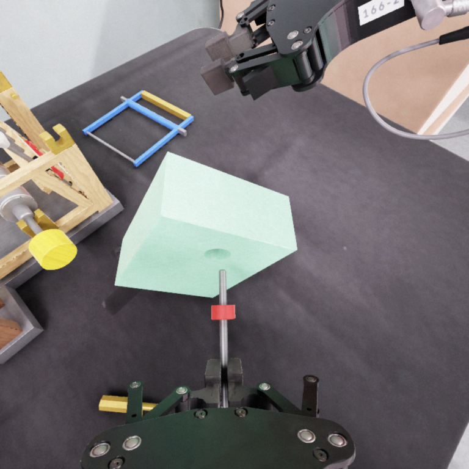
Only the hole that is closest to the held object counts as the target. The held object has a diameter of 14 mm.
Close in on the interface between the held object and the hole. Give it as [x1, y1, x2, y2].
[120, 220, 270, 370]
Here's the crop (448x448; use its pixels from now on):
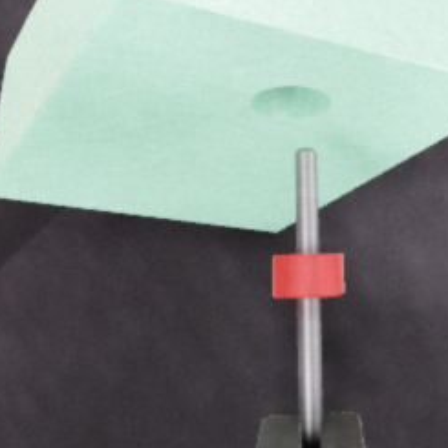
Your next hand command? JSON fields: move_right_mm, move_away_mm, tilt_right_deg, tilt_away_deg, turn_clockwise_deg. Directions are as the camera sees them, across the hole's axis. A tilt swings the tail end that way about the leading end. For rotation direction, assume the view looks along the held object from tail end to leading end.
{"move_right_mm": -3.0, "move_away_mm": 1.0, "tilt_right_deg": 0, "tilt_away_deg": -14, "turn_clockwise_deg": 0}
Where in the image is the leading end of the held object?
(305, 148)
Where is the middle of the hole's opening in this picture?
(290, 103)
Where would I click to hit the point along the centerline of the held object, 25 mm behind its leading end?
(308, 275)
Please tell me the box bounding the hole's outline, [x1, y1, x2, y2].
[251, 86, 330, 119]
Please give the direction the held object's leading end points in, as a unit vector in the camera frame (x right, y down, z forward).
[-0.03, -0.97, 0.25]
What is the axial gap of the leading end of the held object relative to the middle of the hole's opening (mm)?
10.7
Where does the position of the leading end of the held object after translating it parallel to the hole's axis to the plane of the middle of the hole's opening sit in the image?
(305, 101)
